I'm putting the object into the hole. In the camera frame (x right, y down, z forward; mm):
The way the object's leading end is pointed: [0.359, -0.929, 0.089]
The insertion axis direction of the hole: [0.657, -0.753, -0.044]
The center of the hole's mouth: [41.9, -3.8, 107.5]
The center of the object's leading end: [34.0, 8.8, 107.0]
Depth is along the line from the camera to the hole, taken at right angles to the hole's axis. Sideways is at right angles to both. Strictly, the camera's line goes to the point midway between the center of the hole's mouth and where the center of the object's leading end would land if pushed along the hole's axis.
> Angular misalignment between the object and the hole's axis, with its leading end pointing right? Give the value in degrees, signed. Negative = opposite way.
-21
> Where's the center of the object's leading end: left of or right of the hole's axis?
Right
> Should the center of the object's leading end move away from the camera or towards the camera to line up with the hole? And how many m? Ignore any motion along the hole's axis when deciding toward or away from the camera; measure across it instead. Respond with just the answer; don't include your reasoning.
0.000 m
